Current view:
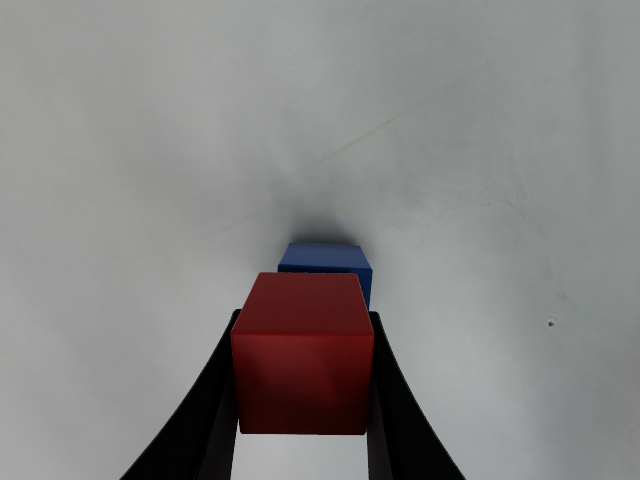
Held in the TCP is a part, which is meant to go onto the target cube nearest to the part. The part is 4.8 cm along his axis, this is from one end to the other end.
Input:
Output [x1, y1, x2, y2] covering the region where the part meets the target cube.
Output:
[190, 220, 440, 470]
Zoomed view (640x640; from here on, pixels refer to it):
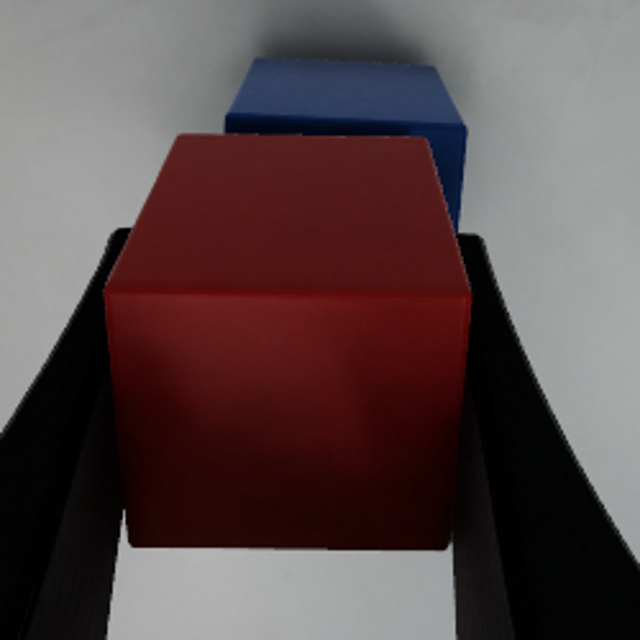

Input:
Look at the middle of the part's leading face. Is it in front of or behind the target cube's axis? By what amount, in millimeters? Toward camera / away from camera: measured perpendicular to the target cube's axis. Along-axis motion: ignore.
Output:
0.2 mm in front

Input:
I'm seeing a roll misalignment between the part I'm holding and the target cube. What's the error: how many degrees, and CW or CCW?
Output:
2° CCW

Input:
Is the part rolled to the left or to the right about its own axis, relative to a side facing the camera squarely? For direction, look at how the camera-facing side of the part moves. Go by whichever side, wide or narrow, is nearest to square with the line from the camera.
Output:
left

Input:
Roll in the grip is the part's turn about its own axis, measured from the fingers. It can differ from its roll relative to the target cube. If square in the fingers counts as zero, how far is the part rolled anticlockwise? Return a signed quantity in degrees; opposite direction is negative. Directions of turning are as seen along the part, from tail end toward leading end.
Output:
+1

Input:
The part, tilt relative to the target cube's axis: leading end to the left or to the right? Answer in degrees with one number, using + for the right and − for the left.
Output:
-1

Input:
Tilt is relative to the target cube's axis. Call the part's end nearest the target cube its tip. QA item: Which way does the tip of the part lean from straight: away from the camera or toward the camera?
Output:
The tip leans 5° toward the camera.

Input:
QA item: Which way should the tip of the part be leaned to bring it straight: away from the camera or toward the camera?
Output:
The tip should be leaned 5° away from the camera.
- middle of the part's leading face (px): (301, 238)
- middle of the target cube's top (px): (340, 232)
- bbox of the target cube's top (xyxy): [219, 114, 470, 343]
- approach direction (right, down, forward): [0.01, -0.23, 0.97]
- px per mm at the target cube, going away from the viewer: 4.5
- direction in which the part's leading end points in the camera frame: [0.00, -0.31, 0.95]
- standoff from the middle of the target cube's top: 3.5 mm
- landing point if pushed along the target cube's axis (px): (302, 229)
